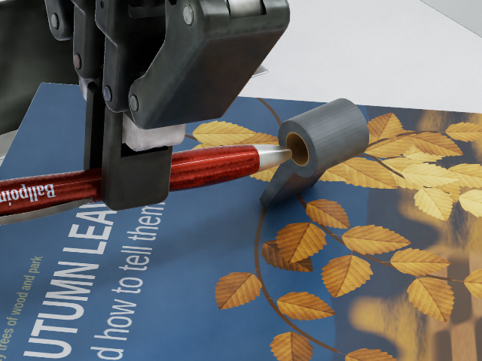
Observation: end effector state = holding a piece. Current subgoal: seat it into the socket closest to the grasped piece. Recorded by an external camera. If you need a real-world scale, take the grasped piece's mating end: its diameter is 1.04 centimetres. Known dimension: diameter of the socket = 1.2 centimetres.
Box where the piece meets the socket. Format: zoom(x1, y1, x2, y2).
zoom(200, 100, 340, 240)
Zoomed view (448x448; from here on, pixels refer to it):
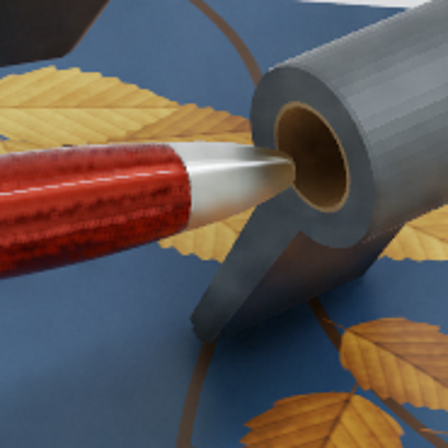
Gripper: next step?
Tilt the piece's back end 12 deg toward the bottom of the picture, pivoting on its leading end. Shift the piece 2.1 mm toward the viewer. Then guide it straight in.
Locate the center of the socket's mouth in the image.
[311, 157]
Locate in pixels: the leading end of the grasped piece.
[288, 168]
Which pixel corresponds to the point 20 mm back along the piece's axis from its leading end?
[130, 195]
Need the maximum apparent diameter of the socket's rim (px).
108
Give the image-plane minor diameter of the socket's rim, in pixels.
58
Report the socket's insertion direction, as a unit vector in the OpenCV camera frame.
[0.79, -0.35, 0.50]
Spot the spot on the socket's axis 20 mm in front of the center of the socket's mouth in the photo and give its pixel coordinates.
[168, 219]
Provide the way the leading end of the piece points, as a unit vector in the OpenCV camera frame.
[0.87, -0.16, 0.47]
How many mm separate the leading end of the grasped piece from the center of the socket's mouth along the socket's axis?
2.1 mm
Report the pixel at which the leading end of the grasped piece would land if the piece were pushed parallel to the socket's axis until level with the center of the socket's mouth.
[302, 162]
